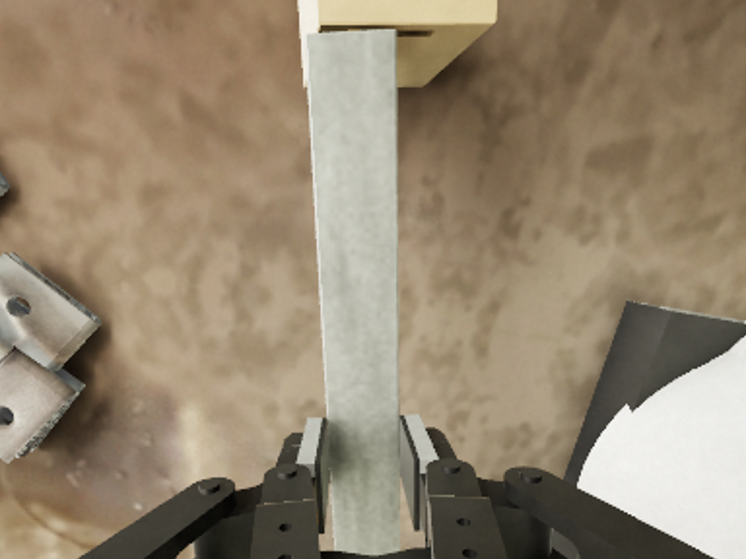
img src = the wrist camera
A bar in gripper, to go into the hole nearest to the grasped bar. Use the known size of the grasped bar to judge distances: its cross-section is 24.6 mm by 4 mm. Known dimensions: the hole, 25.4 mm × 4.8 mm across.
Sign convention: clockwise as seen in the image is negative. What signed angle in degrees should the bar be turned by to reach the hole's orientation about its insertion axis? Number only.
-8

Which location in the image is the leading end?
(350, 33)

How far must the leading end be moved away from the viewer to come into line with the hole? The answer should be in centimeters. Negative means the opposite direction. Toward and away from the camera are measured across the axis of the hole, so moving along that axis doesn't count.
0.75

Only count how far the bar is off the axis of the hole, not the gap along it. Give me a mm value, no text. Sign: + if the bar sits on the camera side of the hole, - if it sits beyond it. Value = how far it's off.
7.5

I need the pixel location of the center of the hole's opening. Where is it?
(389, 33)

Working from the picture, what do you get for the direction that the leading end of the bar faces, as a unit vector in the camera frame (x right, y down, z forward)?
[-0.04, -0.95, -0.30]

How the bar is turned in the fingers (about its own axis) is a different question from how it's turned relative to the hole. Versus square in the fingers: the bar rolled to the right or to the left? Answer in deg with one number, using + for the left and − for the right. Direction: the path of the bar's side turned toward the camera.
0

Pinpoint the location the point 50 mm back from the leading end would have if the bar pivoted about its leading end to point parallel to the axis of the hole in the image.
(358, 227)

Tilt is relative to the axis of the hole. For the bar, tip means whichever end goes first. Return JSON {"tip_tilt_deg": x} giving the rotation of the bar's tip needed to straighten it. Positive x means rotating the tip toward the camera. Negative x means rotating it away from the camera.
{"tip_tilt_deg": 2}

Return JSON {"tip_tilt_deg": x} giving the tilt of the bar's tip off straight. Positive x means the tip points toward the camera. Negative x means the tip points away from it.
{"tip_tilt_deg": -2}

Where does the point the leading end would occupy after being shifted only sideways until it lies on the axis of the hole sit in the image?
(389, 39)

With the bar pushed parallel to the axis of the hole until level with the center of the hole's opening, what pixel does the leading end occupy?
(350, 26)

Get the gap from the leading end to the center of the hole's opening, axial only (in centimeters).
0.15 cm

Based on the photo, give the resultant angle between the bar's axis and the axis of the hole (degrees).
2 degrees
